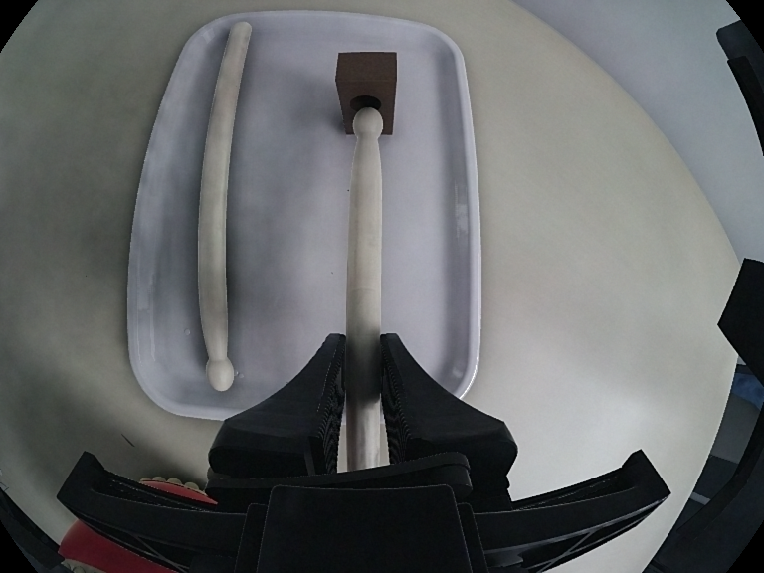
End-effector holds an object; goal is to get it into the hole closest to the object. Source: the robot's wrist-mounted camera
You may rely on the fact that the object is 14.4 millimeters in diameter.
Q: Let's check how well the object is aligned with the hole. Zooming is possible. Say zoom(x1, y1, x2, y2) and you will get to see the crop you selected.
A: zoom(320, 90, 440, 210)
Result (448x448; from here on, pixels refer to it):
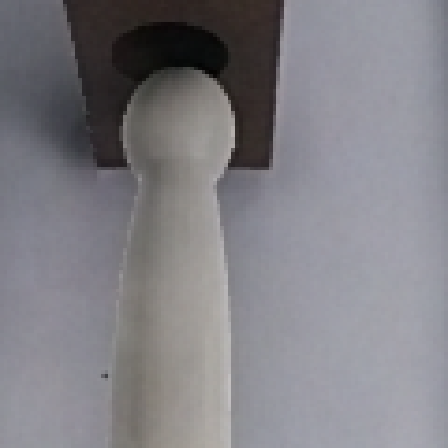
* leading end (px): [180, 74]
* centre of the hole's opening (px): [169, 56]
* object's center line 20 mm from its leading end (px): [176, 195]

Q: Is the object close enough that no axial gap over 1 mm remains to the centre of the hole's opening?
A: yes
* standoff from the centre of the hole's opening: 1 mm
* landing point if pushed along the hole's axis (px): [181, 70]

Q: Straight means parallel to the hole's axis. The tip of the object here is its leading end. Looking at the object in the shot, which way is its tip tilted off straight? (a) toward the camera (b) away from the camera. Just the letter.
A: b

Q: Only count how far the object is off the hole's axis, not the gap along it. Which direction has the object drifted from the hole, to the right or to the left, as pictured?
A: It has drifted to the right.

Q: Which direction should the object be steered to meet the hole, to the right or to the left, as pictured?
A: It should be steered to the left.

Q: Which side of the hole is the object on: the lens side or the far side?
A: the far side
